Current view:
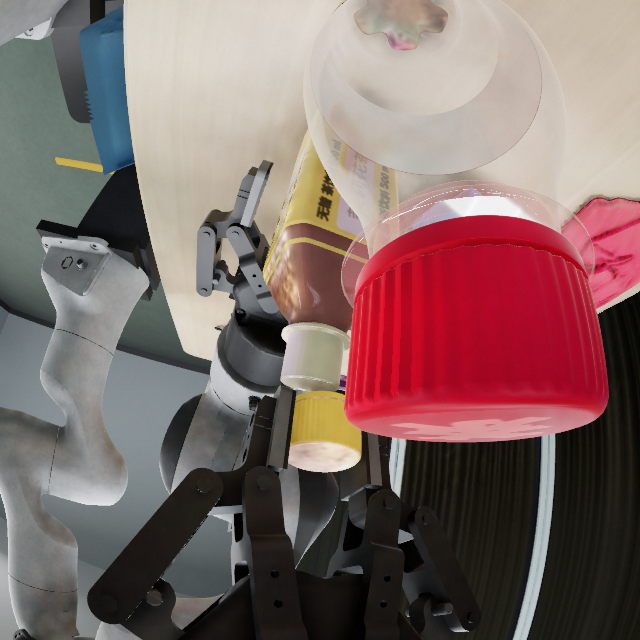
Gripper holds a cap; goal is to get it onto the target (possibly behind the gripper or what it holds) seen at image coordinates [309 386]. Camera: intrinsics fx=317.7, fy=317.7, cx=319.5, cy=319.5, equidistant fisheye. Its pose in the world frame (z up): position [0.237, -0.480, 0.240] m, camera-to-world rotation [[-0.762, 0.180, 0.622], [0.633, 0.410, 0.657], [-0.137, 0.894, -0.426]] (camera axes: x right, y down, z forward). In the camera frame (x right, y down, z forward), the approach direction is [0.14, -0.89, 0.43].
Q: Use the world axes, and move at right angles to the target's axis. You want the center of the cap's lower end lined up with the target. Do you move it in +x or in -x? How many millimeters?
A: 4.2 mm +x

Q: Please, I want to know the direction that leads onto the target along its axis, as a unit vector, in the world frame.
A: [0.00, 0.00, -1.00]

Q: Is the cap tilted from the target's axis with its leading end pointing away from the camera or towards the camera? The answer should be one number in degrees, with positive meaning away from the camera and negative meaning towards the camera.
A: 23.1

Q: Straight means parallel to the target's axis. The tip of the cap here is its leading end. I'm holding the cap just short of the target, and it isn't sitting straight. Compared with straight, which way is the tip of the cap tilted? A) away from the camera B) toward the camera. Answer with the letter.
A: A

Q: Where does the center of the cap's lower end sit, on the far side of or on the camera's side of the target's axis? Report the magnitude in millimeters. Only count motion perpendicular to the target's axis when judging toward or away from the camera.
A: 2.3 mm to the far side

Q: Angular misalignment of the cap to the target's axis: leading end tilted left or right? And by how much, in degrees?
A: 3.4° left

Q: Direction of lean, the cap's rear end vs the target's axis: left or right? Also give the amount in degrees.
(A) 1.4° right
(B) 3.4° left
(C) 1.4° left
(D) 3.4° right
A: D

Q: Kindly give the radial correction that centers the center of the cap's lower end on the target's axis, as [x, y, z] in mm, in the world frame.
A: [4.2, -6.8, 0.0]
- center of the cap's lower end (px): (323, 411)
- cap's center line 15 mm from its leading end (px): (321, 442)
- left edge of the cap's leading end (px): (286, 408)
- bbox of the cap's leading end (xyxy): [286, 390, 360, 429]
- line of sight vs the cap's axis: 58.2°
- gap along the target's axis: 10.0 mm
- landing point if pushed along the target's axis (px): (326, 389)
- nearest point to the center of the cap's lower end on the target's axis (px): (305, 408)
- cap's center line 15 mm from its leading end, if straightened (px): (318, 446)
